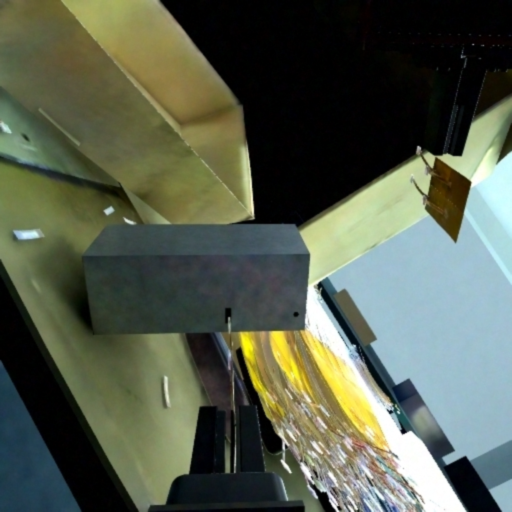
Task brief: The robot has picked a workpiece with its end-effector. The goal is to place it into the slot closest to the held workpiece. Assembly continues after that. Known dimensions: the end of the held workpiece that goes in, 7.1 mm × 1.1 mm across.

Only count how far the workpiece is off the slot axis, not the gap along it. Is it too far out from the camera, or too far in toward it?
Too far out from the camera, 4 mm.

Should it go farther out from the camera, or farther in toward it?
Farther in toward the camera, 4 mm.

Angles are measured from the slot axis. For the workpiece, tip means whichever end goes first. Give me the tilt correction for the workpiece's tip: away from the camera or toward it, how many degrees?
Toward the camera, 3°

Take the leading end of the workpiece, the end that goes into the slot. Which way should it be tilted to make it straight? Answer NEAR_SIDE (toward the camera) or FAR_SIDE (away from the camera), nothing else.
NEAR_SIDE

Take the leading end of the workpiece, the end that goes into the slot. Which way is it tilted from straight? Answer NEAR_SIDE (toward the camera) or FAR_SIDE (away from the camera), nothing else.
FAR_SIDE
